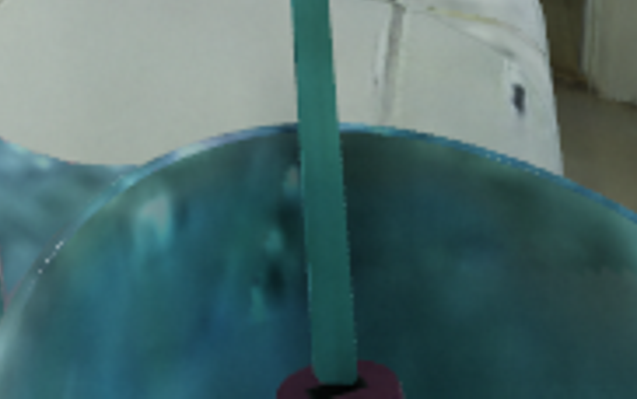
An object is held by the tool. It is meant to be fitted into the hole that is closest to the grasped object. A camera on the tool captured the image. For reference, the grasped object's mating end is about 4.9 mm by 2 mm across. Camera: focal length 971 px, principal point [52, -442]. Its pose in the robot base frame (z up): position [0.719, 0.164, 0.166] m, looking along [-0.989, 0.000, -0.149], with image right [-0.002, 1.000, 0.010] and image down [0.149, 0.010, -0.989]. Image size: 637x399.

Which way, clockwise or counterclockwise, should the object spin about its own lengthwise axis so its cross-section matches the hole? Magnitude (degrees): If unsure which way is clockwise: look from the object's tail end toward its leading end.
Unclear from this view: probably between 24 deg clockwise and 13 deg counterclockwise. I'd look again from closer, or from another side.
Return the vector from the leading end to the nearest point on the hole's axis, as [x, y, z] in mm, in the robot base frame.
[-0.1, -0.1, -0.1]
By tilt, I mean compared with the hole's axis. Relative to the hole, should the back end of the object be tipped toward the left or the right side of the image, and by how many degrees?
Toward the left side, 12 degrees
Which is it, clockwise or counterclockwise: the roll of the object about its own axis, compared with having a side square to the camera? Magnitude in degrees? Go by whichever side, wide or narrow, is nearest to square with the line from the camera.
Unclear from this view: probably between 4 deg counterclockwise and 42 deg counterclockwise. I'd look again from closer, or from another side.
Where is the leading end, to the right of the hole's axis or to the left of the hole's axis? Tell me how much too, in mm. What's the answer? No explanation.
right, 0.1 mm
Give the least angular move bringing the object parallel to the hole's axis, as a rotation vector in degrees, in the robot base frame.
[11, 5, 7]
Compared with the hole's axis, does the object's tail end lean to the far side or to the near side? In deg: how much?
far side, 8 deg
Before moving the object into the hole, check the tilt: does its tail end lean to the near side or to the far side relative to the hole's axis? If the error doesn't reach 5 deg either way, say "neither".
far side
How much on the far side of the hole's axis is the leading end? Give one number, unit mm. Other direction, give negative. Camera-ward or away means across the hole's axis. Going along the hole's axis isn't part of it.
-0.1
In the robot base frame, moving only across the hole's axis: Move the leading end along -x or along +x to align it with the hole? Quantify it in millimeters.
-x, 0.1 mm
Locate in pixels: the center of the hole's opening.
[336, 388]
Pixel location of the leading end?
[336, 381]
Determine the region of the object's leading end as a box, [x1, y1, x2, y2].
[314, 379, 358, 384]
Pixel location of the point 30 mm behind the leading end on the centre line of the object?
[314, 77]
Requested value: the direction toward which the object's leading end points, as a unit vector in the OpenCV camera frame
[-0.03, 0.90, -0.44]
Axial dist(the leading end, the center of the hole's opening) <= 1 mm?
yes
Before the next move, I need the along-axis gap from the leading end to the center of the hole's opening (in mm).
0.6 mm
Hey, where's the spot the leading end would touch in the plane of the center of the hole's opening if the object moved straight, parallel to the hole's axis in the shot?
[337, 388]
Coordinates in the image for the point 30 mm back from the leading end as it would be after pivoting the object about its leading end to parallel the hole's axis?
[265, 84]
